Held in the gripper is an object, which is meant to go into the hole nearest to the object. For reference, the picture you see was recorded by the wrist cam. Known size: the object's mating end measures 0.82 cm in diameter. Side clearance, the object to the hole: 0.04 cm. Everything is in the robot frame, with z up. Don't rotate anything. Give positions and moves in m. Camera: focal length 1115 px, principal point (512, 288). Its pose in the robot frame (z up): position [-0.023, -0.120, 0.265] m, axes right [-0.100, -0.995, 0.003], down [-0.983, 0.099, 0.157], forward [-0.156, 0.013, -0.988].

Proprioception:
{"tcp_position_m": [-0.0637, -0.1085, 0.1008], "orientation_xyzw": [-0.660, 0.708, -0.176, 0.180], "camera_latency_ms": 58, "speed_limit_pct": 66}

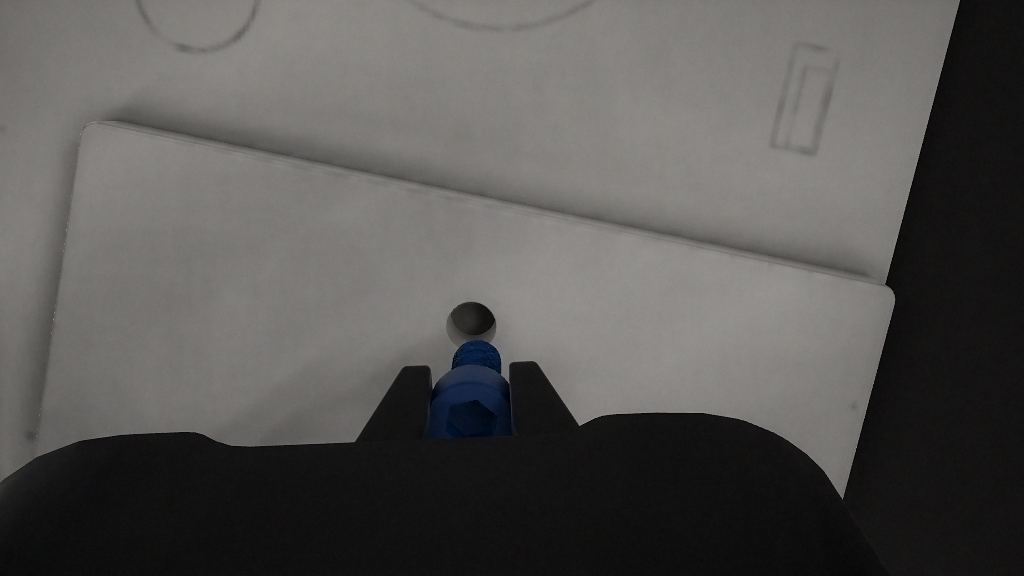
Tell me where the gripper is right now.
[-0.0637, -0.1085, 0.1008]
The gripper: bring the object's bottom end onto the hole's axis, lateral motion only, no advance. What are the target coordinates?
[-0.0610, -0.1072, 0.1008]
